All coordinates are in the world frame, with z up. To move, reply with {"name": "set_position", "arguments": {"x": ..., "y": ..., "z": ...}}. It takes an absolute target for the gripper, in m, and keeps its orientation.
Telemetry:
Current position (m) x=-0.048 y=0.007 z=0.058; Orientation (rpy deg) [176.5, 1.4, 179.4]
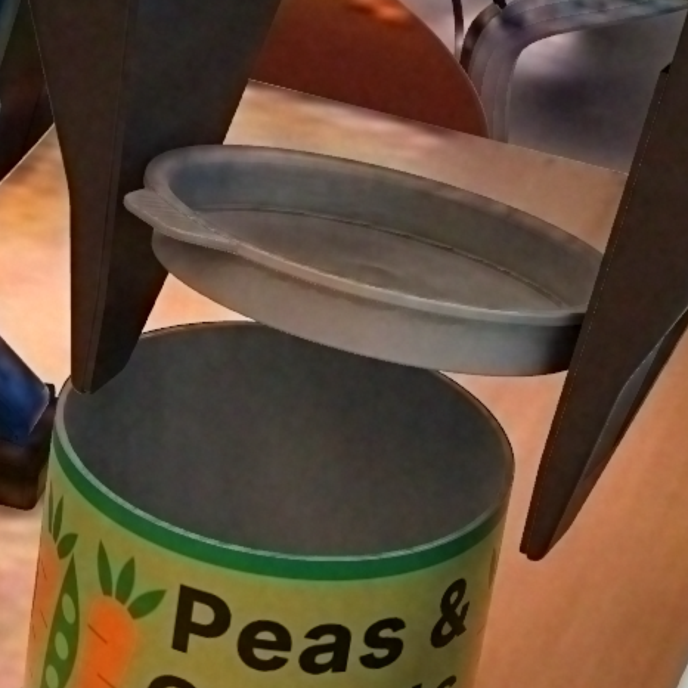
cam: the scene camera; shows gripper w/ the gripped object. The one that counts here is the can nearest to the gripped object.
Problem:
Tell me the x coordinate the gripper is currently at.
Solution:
-0.048 m
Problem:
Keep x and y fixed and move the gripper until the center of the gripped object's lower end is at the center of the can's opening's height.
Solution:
{"name": "set_position", "arguments": {"x": -0.048, "y": 0.007, "z": 0.031}}
